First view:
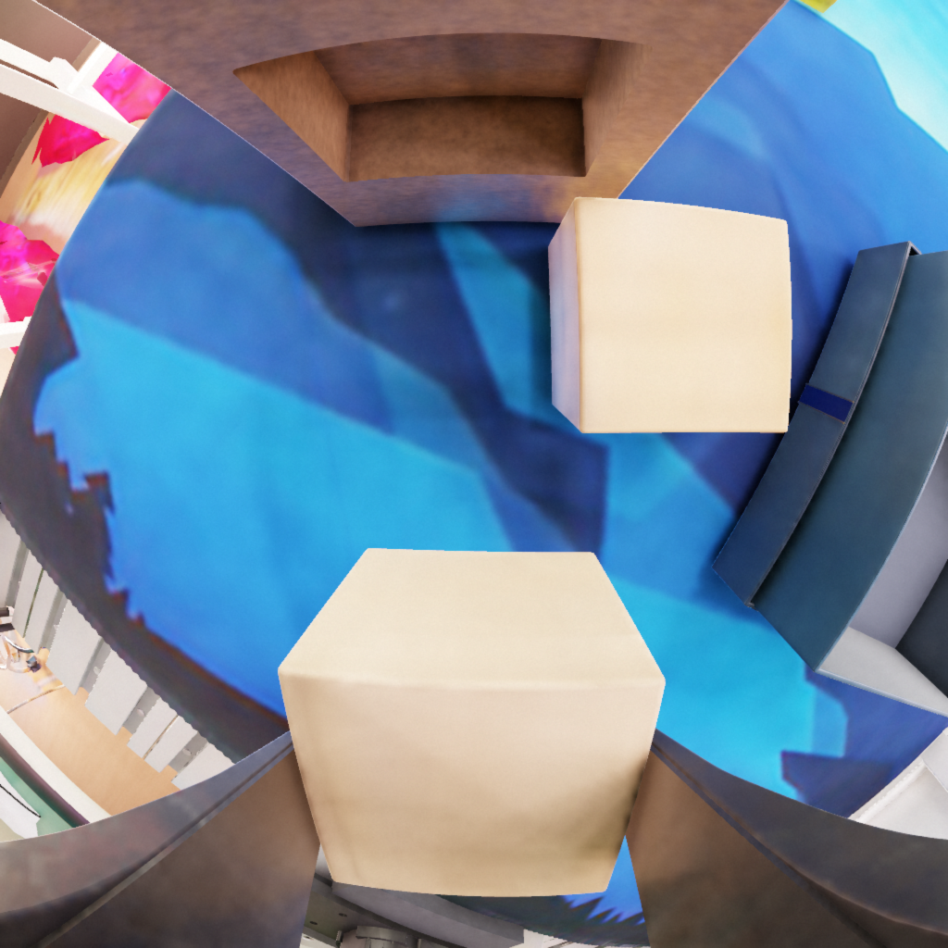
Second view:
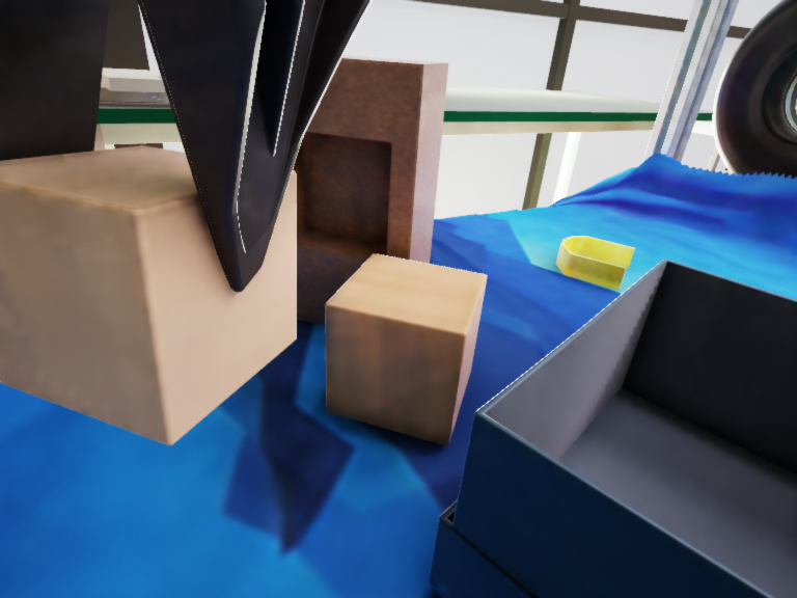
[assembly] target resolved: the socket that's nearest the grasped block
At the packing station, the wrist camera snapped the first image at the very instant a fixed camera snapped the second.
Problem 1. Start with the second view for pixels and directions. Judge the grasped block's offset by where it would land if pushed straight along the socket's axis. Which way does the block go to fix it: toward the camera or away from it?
Away from the camera, 9.1 mm.
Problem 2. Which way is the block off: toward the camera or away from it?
Toward the camera, 9.1 mm.
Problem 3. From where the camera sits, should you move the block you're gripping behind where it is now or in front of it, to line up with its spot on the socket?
Behind
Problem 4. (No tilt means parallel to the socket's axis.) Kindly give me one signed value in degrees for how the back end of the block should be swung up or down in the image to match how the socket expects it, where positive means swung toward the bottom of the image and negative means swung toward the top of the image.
+4°
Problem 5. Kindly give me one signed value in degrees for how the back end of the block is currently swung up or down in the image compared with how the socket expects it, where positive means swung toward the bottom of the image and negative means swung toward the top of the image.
-4°
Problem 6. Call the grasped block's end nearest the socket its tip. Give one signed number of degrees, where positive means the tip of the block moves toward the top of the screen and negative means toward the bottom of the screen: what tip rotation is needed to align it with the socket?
4
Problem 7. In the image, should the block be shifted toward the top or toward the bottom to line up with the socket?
Toward the bottom
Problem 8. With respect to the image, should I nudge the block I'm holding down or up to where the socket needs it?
down
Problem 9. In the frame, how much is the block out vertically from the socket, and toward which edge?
4.5 mm, toward the top edge
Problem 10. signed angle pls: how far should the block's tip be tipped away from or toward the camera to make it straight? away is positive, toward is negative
-2°
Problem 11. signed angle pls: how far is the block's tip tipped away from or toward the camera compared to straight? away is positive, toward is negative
+2°
